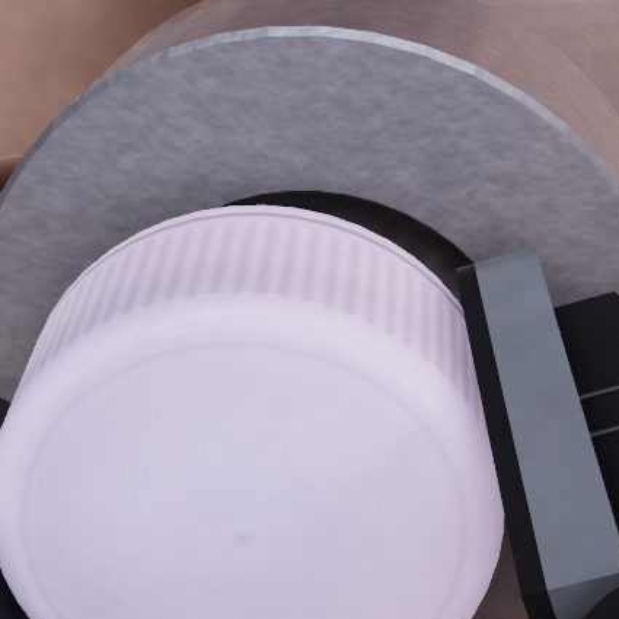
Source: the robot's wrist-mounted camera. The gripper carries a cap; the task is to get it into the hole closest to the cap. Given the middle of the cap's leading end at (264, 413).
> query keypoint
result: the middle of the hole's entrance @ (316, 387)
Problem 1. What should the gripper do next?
Tilt the cap's tail end 7° left, pivoting on its leading end. Shift the cap 3.9 mm right and 4.9 mm to the far side. Then guide it straight in.
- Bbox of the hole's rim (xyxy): [113, 190, 527, 556]
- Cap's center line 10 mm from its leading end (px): (257, 475)
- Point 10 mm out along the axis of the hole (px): (300, 438)
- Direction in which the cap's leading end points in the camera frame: [0.00, -0.48, 0.88]
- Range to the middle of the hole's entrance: 13.6 cm
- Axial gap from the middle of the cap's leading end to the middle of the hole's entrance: 15.6 mm
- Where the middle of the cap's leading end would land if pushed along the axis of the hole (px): (294, 334)
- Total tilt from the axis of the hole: 8°
